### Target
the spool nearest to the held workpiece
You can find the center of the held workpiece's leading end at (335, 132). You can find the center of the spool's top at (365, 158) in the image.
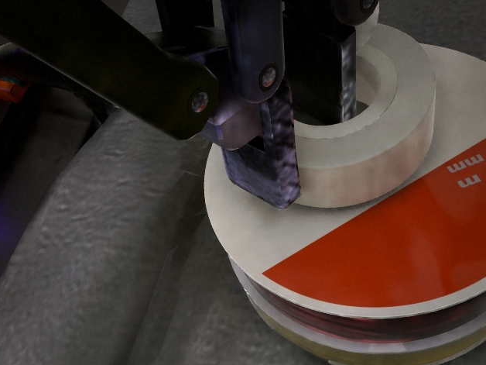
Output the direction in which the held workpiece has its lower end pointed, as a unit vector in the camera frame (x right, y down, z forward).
[0.31, 0.52, 0.80]
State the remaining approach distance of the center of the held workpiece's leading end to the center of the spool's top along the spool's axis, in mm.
2.8 mm
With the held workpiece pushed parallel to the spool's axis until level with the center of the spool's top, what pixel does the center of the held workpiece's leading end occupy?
(336, 138)
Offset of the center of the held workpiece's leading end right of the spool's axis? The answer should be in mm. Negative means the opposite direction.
-8.1
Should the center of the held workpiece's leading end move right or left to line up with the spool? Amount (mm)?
8.1 mm right
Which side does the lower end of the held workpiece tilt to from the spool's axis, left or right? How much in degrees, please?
1.3 degrees right
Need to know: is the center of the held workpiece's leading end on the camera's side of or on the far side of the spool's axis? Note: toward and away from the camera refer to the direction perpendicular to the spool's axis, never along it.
far side
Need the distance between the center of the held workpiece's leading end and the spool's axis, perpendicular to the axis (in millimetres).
12.1
